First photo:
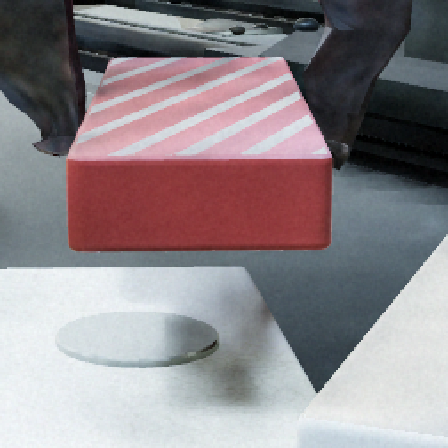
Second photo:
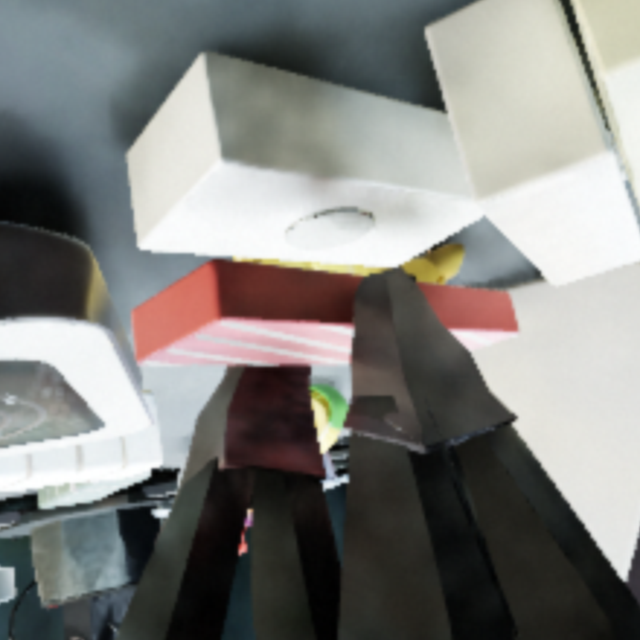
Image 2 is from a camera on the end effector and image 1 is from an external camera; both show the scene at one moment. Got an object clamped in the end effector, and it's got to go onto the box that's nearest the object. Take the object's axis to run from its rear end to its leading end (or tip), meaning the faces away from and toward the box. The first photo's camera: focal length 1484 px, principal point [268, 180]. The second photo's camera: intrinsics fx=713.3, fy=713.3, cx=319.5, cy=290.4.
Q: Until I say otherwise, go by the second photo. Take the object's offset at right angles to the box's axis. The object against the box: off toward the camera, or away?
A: toward the camera
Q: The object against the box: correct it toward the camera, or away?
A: away
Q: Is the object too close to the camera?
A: Yes.
